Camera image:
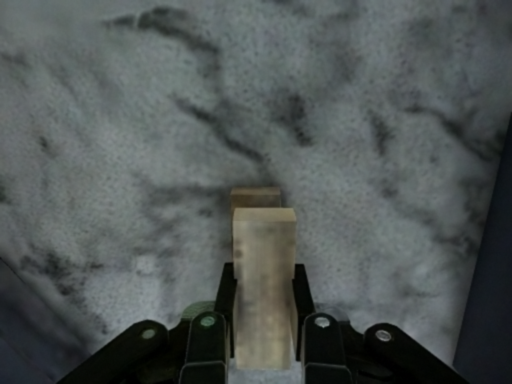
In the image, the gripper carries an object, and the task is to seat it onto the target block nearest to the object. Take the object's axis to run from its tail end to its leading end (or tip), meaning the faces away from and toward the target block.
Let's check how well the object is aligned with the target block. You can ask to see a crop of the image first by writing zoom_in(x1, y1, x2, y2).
zoom_in(140, 70, 440, 370)
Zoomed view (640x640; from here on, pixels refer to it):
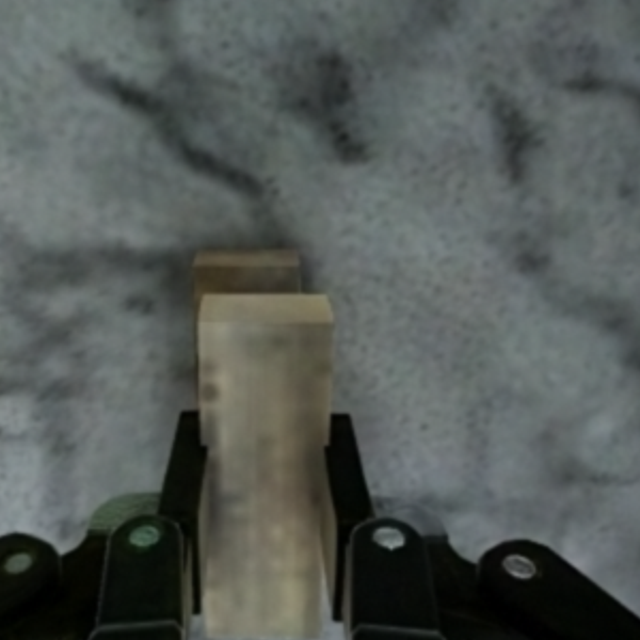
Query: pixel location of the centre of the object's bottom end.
(263, 452)
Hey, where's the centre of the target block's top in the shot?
(248, 412)
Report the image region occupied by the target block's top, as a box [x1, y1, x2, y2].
[190, 264, 301, 544]
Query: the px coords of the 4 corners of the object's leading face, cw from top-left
(202, 292), (327, 293), (315, 589), (209, 588)
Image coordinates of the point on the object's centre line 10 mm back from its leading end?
(264, 480)
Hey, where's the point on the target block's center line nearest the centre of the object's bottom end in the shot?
(247, 454)
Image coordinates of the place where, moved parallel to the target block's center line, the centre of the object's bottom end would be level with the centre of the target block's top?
(262, 410)
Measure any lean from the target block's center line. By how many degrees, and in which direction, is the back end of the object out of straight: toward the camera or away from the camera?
3°, away from the camera
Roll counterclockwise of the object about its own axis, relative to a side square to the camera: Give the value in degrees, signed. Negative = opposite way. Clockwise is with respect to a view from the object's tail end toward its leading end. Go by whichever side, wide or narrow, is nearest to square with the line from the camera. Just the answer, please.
-1
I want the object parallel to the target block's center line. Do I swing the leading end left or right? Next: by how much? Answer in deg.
0°
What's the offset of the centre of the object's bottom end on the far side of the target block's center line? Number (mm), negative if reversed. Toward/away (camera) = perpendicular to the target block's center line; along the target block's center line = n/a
-1
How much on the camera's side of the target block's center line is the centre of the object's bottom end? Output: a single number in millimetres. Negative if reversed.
1
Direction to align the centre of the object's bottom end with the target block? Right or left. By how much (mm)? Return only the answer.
Left, 4 mm
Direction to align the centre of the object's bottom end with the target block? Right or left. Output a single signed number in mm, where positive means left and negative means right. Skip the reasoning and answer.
4
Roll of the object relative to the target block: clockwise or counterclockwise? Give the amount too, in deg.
Clockwise, 1°
